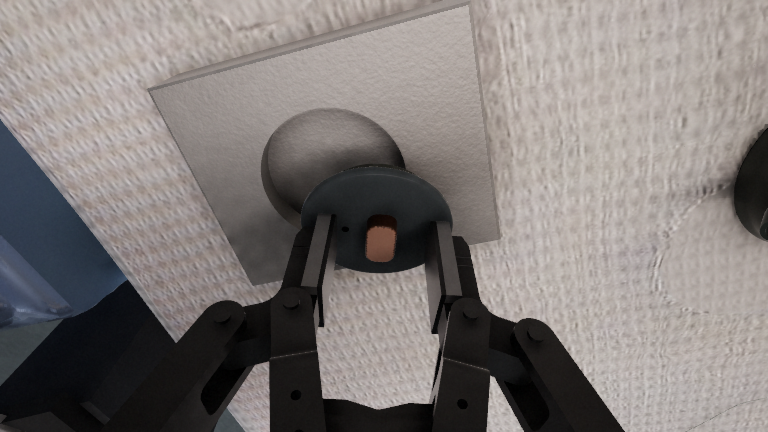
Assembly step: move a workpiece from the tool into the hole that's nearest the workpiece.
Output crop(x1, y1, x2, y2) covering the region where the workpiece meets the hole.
crop(190, 0, 590, 400)
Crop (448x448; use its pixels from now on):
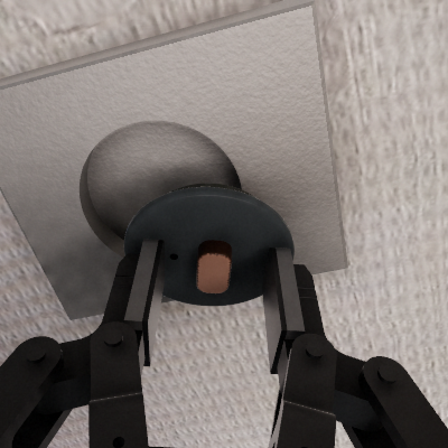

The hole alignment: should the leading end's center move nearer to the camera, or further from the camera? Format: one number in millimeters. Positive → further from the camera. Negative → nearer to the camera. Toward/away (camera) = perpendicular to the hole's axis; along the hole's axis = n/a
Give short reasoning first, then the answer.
Leading end at [210, 232], hole at [161, 201]
Gap along the axis ≈ 10.1 mm
Pushed straight in, it lands at [211, 220]
Its miss has a component of 10.0 px further from the camera
Scale that way ≈ 2.27 px/mm
Offset = 10.0 / 2.27 = 4.4 mm
Final answer: -4.4

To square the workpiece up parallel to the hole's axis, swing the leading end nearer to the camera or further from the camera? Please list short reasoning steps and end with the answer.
If it were straight, the workpiece would be seen about 30° from end-on
It's seen about 46° from end-on
Its rear end leans 46 - 30 = 16° further from the camera, so its leading end points nearer to the camera
Final answer: further

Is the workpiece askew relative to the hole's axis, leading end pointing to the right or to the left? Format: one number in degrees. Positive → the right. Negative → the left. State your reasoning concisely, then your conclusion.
Leading end at [210, 232]
10 mm back along its center line: [209, 252]
If it were straight, that would be at [209, 246]
The difference has a component of 1.1 px to the right
At about 2.77 px/mm, that's 1.1 / 2.77 = 0.4 mm
Its rear end leans asin(0.4 / 10) = 2° that way, so its leading end points to the left
Final answer: -2
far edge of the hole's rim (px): [152, 267]
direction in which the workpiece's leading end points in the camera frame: [0.03, -0.73, 0.68]
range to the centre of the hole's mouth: 17.9 cm
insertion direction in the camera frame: [0.02, -0.52, 0.86]
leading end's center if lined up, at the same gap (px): [157, 213]
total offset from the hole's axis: 20.9 mm
